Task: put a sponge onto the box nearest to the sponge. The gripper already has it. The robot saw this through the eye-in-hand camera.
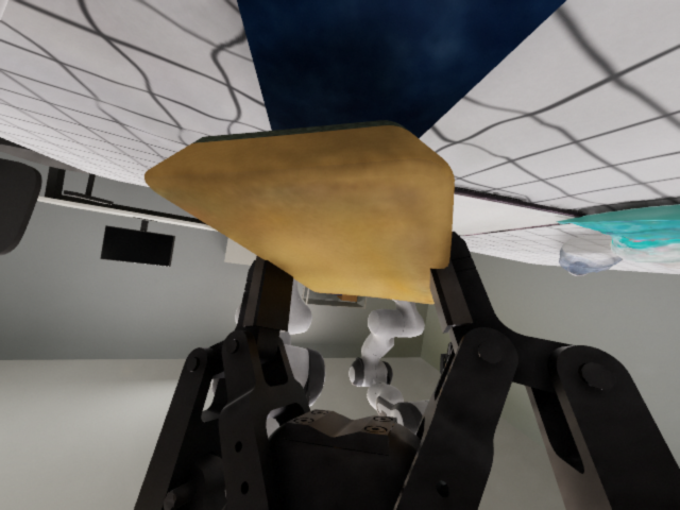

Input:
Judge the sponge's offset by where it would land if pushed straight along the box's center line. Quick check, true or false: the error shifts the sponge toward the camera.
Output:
False

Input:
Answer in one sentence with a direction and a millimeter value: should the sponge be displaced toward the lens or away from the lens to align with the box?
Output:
It should be displaced 14 mm toward the lens.

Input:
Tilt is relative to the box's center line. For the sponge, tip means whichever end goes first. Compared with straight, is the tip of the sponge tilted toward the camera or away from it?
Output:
The tip is tilted 21.8° away from the camera.

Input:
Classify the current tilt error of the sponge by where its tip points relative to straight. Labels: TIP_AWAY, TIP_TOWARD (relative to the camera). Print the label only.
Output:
TIP_AWAY
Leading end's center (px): (341, 216)
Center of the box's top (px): (336, 146)
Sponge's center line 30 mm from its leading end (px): (329, 274)
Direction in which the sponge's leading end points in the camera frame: [0.17, -0.91, 0.38]
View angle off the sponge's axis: 57.6°
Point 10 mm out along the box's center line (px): (332, 169)
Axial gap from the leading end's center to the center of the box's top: 26 mm
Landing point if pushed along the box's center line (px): (349, 163)
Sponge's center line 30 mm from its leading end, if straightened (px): (331, 276)
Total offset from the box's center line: 16 mm
